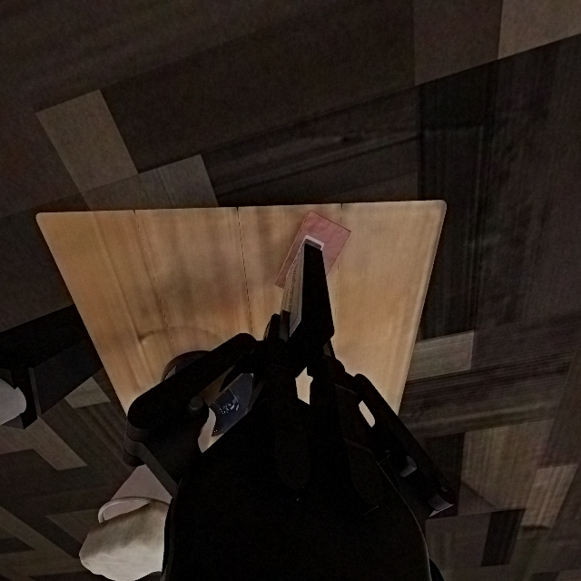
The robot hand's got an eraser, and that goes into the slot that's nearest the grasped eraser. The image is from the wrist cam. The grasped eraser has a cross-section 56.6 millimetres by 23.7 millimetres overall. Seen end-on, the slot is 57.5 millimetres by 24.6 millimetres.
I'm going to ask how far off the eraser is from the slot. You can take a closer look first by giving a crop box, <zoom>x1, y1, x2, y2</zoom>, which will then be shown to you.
<zoom>190, 190, 370, 370</zoom>
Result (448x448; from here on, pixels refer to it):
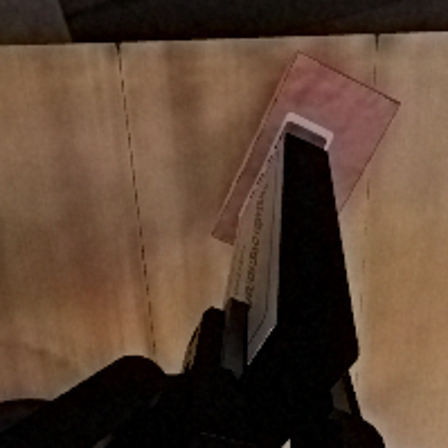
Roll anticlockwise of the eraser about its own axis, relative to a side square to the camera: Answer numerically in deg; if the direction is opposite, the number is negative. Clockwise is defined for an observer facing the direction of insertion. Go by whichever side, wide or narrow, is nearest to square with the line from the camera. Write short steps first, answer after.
Across its leading end, its midline runs from [260, 178] to [301, 197]
Square to the camera, that would run from [258, 187] to [304, 189]
So it's rolled about 24° clockwise
So: -24
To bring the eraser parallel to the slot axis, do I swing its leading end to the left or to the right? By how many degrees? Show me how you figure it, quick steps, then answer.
Leading end at [281, 188]
50 mm back along its center line: [278, 240]
If it were straight, that would be at [287, 215]
The difference has a component of 8.3 px to the left
At about 2.4 px/mm, that's 8.3 / 2.4 = 3.5 mm
Its rear end leans asin(3.5 / 50) = 4° that way, so its leading end points to the right
So: 4° left
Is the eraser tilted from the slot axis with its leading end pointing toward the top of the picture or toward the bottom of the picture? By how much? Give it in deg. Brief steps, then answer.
Leading end at [281, 188]
50 mm back along its center line: [278, 240]
If it were straight, that would be at [287, 215]
The difference has a component of 26.4 px toward the bottom of the picture
At about 2.29 px/mm, that's 26.4 / 2.29 = 11.5 mm
Its rear end leans asin(11.5 / 50) = 13° that way, so its leading end points toward the top of the picture
So: 13° up
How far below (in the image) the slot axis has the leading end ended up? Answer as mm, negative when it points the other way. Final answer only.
0.2
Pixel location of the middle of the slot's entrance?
[284, 177]
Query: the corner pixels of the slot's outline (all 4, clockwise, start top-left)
[288, 119], [328, 139], [281, 230], [243, 212]
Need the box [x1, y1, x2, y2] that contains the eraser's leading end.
[238, 130, 328, 238]
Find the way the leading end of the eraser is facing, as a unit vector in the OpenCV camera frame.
[0.08, -0.55, 0.83]
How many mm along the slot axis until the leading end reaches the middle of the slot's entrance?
Unclear when looking along the axis: roughly 10 to 38 mm. A look from the side would settle it.
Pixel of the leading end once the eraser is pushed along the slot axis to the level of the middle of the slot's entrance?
[278, 177]
